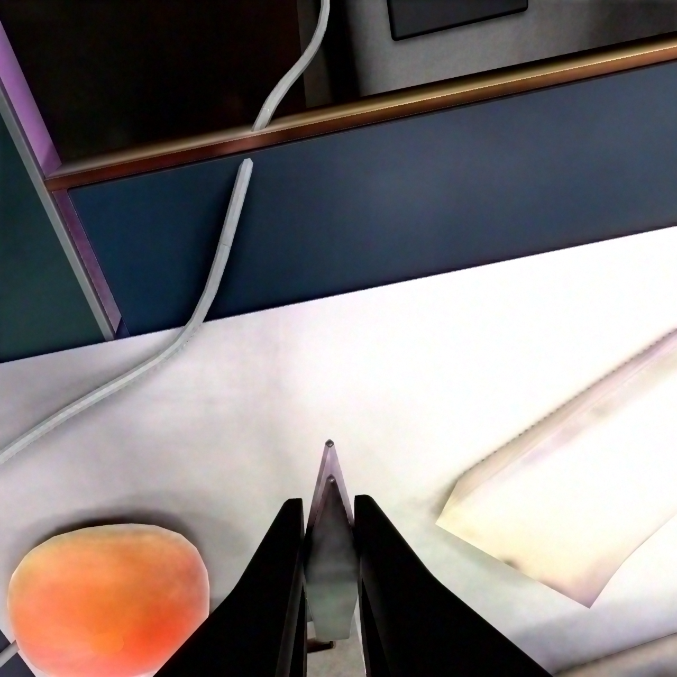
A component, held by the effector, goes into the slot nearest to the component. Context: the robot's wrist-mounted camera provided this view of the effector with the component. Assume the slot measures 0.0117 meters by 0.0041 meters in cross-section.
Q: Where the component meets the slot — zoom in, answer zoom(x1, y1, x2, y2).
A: zoom(270, 567, 380, 677)
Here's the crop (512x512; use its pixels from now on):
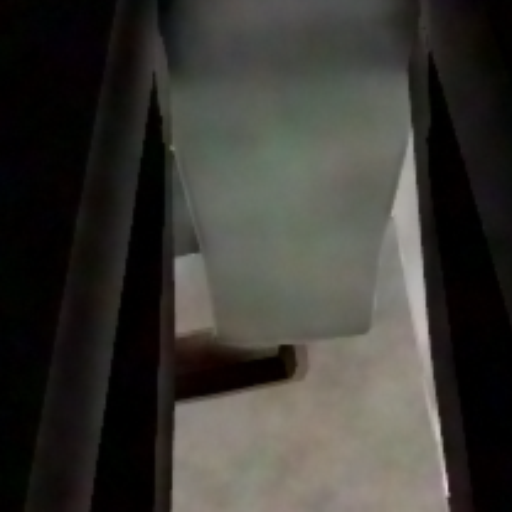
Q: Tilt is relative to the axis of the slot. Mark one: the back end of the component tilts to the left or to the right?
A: left
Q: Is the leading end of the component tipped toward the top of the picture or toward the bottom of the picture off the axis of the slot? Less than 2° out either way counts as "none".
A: none
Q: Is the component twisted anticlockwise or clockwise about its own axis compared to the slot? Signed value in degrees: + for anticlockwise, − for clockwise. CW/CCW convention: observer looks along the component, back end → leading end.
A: -7.4
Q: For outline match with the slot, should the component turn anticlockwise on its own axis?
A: Yes
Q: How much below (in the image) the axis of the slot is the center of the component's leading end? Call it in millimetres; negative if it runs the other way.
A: 1.7
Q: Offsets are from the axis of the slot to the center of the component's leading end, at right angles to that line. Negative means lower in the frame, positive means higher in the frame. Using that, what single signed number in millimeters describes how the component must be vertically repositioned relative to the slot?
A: +1.7 mm
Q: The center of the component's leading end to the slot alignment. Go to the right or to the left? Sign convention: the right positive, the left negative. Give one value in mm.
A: -5.0
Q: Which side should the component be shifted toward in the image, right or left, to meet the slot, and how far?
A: Left, 5.0 mm
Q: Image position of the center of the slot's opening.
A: (214, 362)
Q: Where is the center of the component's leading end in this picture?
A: (293, 325)
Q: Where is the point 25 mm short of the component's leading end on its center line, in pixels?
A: (292, 254)
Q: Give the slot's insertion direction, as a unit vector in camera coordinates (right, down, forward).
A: [-0.04, 0.58, 0.81]
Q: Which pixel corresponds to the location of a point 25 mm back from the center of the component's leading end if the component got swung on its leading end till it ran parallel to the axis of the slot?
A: (305, 253)
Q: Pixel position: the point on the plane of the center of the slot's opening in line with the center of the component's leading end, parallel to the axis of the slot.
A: (283, 388)
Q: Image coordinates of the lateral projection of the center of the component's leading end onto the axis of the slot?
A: (216, 296)
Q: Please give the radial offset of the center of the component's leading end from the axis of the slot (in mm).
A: 5.3
